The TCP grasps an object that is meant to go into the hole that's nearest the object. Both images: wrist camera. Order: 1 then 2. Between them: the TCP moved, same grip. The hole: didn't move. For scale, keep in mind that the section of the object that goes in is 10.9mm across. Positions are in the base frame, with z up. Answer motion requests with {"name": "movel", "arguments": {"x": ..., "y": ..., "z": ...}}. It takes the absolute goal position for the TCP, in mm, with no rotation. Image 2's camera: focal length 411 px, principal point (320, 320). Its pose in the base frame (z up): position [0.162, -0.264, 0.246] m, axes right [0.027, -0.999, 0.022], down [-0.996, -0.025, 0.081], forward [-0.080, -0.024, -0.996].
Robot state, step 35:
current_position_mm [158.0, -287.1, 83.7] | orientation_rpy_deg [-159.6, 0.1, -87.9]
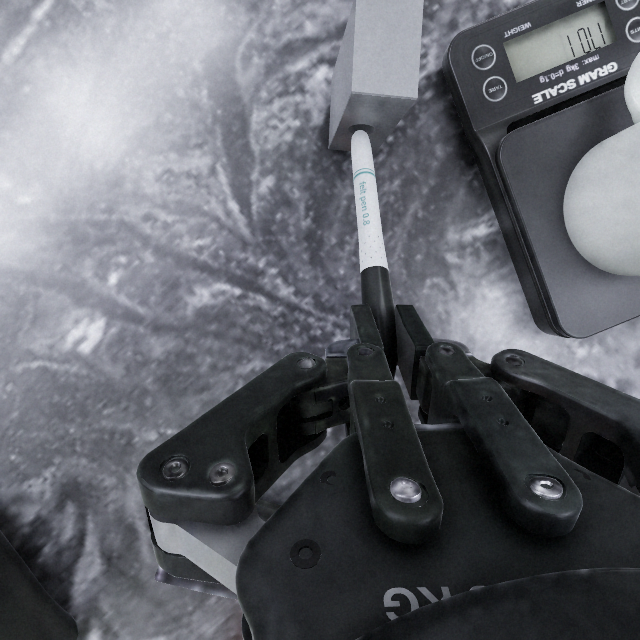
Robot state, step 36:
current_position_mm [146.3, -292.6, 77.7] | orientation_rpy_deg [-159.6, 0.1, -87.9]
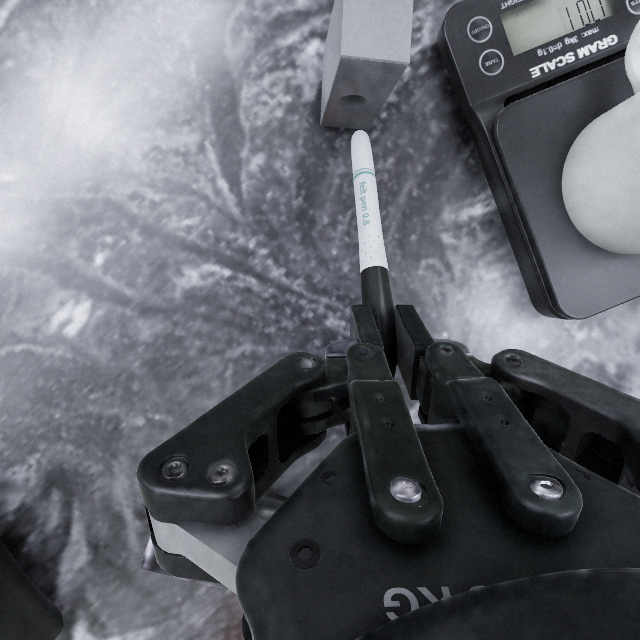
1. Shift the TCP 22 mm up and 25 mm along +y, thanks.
{"name": "movel", "arguments": {"x": 146.3, "y": -267.6, "z": 99.7}}
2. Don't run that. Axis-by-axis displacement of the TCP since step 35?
[-11.7, -5.5, -6.0]
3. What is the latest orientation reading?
[-159.6, 0.1, -87.9]
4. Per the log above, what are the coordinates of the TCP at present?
[146.3, -292.6, 77.7]
